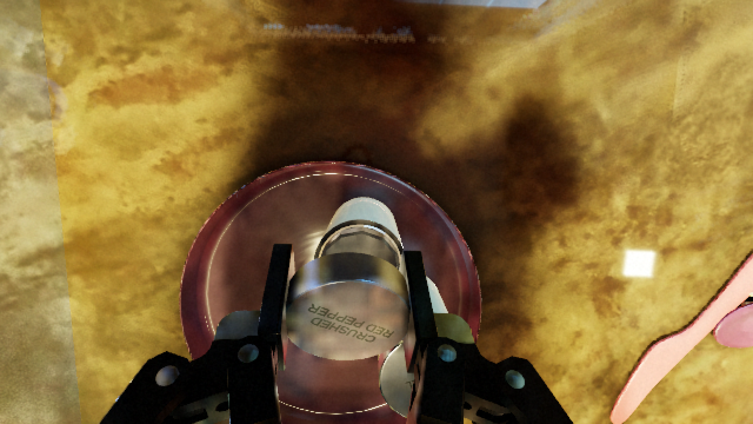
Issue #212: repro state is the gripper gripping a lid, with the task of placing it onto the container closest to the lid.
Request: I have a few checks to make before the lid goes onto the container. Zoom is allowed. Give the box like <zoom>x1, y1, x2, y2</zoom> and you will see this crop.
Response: <zoom>230, 160, 490, 420</zoom>
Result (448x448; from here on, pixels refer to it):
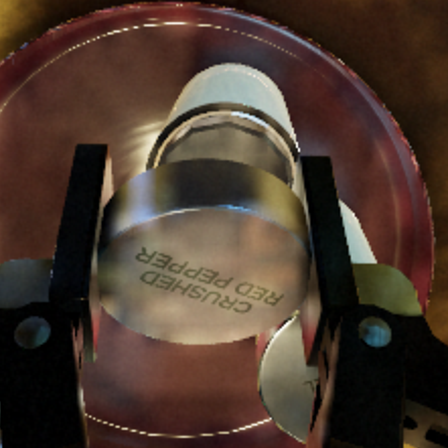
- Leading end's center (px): (204, 233)
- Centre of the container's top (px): (224, 193)
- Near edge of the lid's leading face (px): (219, 158)
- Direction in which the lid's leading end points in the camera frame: [-0.06, -0.61, 0.79]
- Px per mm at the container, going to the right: 3.9
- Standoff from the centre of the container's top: 31.4 mm
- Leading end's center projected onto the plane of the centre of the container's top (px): (212, 186)

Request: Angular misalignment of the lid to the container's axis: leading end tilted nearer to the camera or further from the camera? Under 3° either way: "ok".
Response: Nearer

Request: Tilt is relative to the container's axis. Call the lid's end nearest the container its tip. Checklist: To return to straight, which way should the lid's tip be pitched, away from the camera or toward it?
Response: The tip should be pitched 27.3° away from the camera.

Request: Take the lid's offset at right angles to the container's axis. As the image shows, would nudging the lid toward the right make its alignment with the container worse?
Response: No
